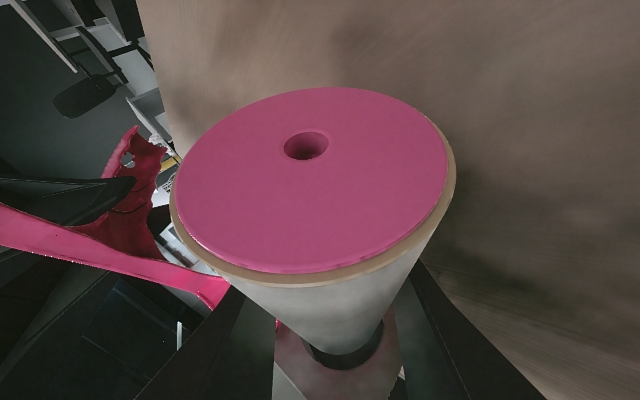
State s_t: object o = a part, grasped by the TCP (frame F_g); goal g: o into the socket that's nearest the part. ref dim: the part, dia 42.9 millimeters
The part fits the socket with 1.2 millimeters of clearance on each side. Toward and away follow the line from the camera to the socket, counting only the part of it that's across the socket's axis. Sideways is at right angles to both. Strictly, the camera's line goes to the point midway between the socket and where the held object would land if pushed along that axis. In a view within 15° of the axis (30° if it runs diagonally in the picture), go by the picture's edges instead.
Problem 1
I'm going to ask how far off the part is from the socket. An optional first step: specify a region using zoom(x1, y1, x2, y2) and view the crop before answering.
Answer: zoom(100, 20, 480, 400)
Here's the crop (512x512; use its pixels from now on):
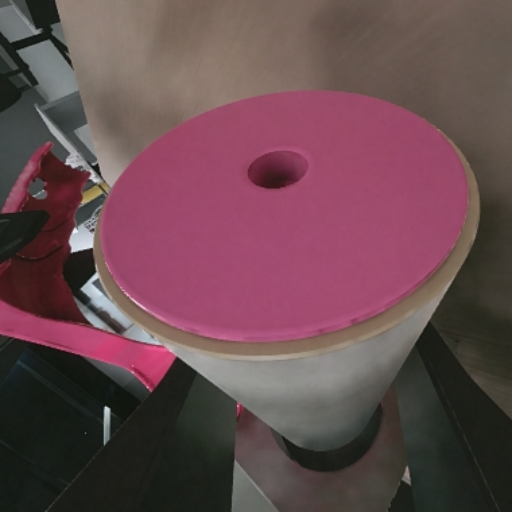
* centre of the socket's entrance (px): [322, 398]
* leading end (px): [318, 382]
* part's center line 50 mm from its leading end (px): [308, 332]
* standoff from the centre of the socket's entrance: 0.0064 m
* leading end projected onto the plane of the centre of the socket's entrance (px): [321, 387]

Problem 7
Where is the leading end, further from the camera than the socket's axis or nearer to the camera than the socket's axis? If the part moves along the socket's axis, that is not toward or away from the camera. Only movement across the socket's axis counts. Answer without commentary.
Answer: further

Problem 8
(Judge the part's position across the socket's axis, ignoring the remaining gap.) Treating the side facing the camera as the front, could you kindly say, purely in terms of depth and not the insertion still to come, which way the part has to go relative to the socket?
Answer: Toward the front

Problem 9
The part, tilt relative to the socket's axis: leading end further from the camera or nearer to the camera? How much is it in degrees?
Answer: further, 7°

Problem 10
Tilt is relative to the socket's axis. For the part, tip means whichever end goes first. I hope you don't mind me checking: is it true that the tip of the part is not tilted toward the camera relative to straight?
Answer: Yes
